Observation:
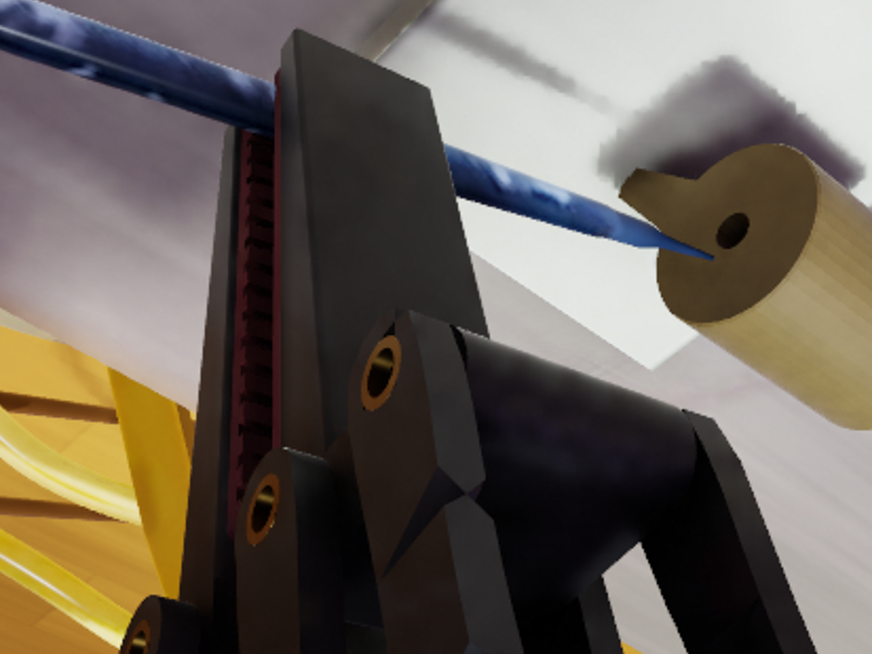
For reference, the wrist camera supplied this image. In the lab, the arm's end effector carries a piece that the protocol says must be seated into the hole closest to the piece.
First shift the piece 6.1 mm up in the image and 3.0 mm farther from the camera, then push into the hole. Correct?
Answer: Not yet. Swing the piece's back end 13° up in the image and 7° farther from the camera, pivoting on its leading end. Then make that move, and push it straight in.

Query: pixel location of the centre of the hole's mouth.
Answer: [732, 230]

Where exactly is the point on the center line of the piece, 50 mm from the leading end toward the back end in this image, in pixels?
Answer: [490, 184]

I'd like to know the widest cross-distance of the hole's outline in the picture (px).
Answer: 41 px

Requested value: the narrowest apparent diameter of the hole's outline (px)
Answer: 26 px

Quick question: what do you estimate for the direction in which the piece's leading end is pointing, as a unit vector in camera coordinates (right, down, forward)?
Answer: [0.80, 0.30, 0.52]

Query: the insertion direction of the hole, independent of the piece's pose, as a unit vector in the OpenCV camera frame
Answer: [0.73, 0.53, 0.43]

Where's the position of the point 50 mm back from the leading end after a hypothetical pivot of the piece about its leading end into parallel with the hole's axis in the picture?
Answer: [510, 111]

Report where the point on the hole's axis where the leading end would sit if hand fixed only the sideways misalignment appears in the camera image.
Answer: [724, 224]

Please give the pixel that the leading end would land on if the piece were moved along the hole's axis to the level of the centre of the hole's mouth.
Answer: [720, 264]
